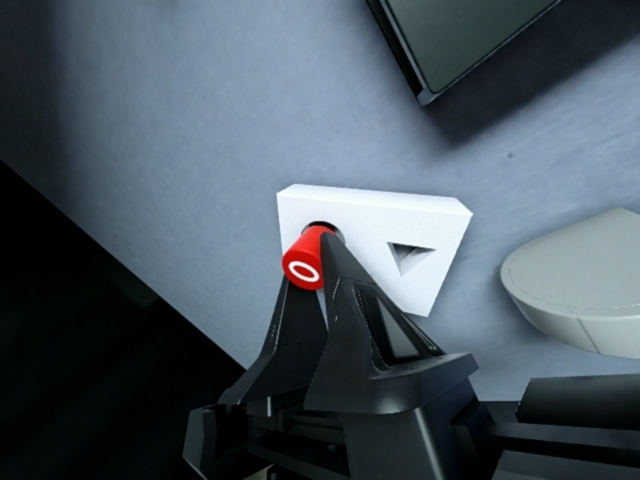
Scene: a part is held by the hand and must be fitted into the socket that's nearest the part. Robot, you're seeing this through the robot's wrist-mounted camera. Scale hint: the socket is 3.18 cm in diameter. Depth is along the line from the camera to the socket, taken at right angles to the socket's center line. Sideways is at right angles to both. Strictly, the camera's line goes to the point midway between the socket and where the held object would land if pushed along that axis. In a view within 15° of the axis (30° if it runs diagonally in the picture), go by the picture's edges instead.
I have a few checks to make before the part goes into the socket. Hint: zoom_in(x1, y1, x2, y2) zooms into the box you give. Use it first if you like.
zoom_in(270, 200, 370, 300)
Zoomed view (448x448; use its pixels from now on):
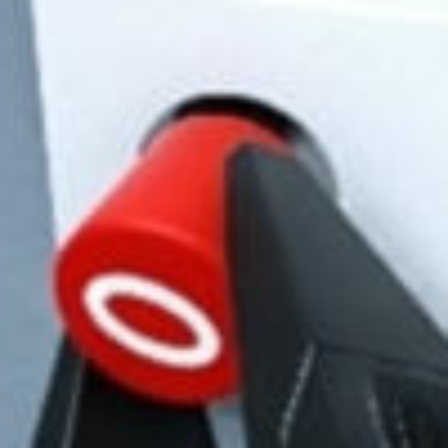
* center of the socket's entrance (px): (234, 190)
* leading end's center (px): (230, 199)
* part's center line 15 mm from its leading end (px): (192, 257)
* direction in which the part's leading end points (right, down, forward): [0.35, -0.50, 0.79]
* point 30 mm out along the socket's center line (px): (164, 308)
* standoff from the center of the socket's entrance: 3 mm
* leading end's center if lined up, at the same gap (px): (228, 200)
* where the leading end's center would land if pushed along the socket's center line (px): (236, 189)
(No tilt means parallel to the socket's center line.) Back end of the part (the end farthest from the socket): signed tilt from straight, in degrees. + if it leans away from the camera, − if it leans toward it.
4°
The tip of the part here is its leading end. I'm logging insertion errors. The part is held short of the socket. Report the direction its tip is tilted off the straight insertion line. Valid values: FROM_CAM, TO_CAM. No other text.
TO_CAM
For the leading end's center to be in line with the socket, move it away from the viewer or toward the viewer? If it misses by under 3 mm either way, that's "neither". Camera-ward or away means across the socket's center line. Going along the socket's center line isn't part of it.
neither
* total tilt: 4°
